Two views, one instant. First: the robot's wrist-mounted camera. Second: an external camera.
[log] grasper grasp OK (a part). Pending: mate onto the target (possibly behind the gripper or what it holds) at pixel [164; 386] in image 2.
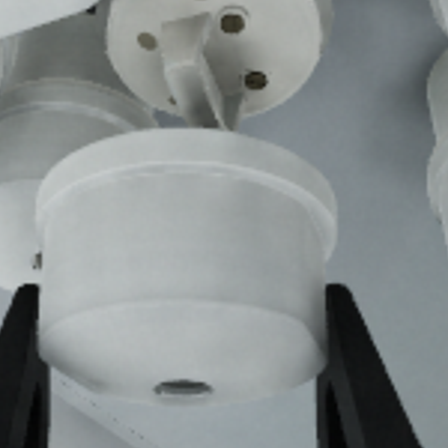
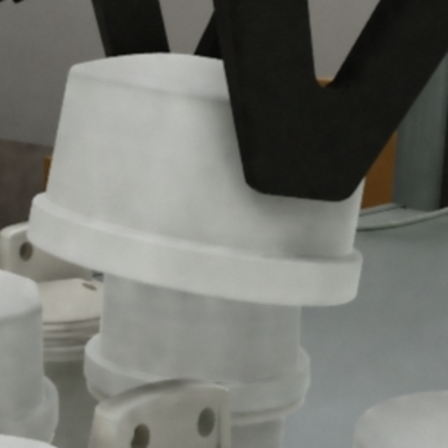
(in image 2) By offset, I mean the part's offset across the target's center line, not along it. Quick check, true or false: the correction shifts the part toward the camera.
False
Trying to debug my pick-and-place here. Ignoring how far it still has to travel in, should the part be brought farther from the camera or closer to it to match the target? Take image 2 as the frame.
Farther
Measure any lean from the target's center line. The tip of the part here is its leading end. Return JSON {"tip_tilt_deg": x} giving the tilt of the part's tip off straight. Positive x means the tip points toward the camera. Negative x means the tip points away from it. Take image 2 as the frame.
{"tip_tilt_deg": 4}
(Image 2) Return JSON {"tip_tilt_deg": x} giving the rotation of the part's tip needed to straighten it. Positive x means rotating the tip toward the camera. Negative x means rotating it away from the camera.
{"tip_tilt_deg": -4}
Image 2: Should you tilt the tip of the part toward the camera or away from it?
away
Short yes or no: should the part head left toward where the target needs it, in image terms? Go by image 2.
Yes
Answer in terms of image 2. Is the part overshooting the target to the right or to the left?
right
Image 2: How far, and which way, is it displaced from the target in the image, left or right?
2.8 mm right
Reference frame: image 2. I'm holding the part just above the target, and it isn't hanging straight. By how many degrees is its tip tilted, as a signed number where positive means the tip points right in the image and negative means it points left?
-8°
